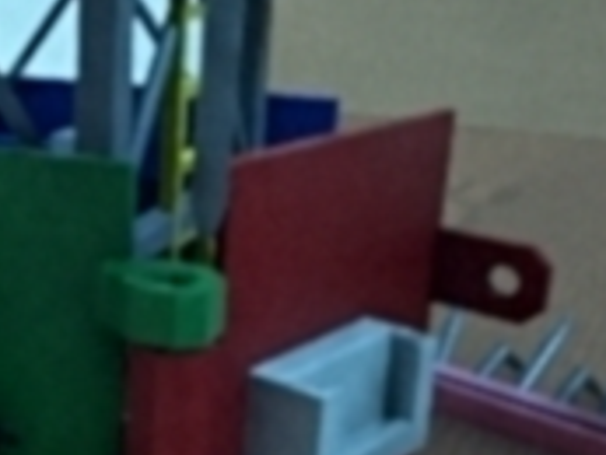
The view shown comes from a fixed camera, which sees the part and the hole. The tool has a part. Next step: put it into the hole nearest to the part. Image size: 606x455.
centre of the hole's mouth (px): (172, 276)
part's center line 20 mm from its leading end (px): (214, 121)
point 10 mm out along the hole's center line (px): (174, 220)
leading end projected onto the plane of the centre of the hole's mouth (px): (202, 283)
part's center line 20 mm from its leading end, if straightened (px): (211, 120)
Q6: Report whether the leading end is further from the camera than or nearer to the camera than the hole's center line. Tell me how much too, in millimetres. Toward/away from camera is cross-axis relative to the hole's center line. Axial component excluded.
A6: 2.8 mm nearer
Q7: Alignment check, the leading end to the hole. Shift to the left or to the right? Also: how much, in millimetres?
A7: 5.1 mm left
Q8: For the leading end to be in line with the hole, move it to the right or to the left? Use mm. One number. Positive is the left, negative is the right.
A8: 5.1
